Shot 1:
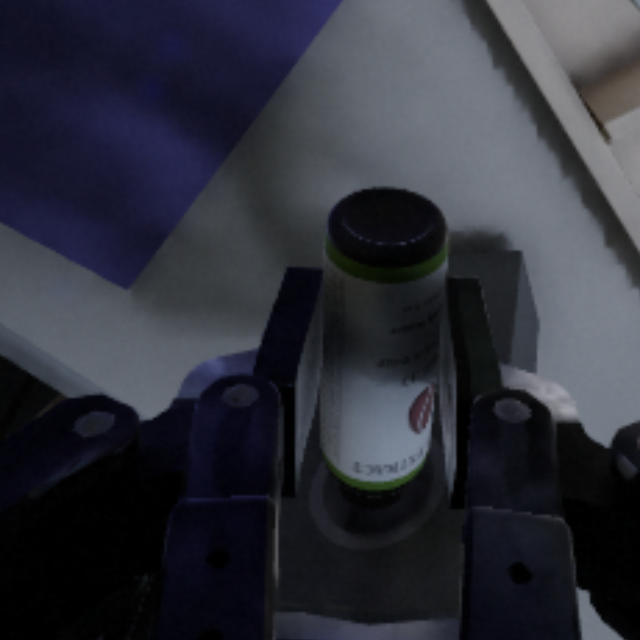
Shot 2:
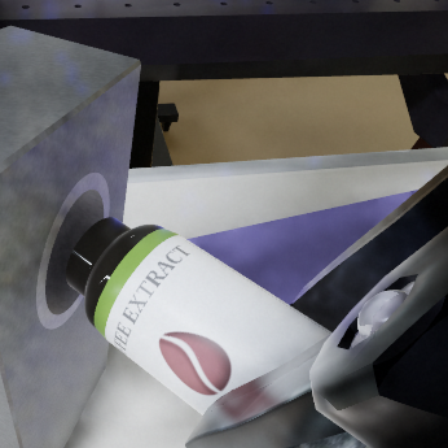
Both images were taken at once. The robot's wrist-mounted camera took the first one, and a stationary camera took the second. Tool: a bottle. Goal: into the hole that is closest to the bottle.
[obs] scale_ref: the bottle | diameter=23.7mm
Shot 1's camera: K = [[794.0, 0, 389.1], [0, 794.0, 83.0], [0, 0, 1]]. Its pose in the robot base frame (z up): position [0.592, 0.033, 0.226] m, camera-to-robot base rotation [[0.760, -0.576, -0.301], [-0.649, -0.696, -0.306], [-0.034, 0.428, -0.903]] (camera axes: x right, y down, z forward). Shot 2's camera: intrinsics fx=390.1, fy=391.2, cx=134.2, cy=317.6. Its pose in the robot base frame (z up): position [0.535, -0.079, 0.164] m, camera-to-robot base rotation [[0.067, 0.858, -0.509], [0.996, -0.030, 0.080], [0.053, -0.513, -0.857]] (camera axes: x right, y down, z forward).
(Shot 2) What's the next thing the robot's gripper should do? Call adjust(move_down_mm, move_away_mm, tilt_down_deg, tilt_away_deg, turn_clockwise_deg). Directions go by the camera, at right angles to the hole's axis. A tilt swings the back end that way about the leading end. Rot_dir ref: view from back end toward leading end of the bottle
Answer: adjust(1.2, 1.6, -15, 11, 0)
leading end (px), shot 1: (372, 477)
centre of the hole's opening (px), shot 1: (377, 480)
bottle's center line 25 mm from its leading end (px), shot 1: (377, 394)
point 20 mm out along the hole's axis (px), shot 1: (353, 418)
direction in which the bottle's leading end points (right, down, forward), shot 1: [-0.05, 0.90, 0.42]
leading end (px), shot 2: (94, 253)
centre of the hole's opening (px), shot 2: (77, 254)
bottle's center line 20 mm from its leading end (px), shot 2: (175, 311)
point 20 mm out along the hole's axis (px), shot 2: (169, 286)
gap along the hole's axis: 3.8 mm
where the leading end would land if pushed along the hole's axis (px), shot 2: (77, 247)
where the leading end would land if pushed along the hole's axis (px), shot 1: (377, 488)
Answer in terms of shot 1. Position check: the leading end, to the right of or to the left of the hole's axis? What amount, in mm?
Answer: left, 0.8 mm
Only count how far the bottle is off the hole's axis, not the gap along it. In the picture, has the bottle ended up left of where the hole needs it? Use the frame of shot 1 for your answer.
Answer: Yes
